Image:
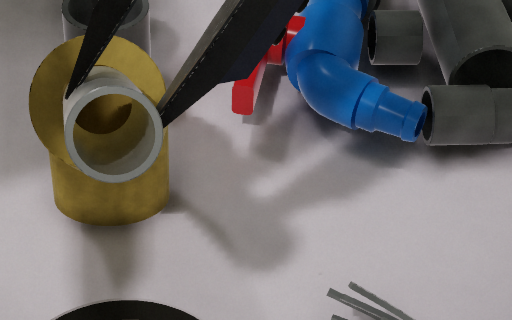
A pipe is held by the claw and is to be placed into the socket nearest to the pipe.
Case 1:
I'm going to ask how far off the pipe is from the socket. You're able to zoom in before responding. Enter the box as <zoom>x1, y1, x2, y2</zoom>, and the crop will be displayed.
<zoom>0, 40, 210, 250</zoom>
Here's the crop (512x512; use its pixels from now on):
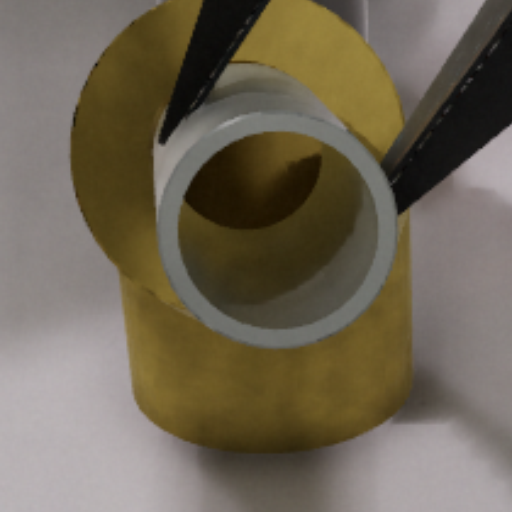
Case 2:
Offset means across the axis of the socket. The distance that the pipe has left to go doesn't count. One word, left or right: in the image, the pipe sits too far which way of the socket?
right
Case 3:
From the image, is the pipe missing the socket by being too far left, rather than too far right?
No
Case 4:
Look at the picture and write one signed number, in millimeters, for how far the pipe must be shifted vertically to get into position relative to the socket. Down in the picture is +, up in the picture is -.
-1.8 mm
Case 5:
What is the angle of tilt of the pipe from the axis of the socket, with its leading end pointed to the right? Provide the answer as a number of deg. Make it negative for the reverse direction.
-5.7
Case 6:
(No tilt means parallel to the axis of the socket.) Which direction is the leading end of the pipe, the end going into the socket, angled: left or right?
left
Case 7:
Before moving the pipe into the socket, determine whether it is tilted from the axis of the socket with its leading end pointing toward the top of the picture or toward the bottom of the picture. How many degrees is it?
Up, 11.1 deg
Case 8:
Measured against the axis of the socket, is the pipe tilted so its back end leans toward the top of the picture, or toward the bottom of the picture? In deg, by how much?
Down, 11.1 deg
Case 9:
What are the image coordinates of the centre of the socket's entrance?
[239, 150]
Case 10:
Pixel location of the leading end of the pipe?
[245, 154]
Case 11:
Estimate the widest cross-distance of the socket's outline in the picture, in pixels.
184 px
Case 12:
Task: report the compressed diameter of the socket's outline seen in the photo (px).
180 px
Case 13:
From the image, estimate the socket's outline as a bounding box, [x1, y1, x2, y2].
[147, 60, 330, 241]
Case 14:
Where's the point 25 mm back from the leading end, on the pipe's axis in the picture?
[254, 174]
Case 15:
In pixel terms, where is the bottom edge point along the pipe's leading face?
[244, 245]
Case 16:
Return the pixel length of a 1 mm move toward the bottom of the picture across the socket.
8.3
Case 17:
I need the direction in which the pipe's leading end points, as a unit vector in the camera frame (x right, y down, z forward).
[-0.17, -0.14, 0.98]
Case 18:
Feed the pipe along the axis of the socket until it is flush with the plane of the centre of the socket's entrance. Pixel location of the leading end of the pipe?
[252, 166]
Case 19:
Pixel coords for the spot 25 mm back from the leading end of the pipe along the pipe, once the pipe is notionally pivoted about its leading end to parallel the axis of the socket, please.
[230, 129]
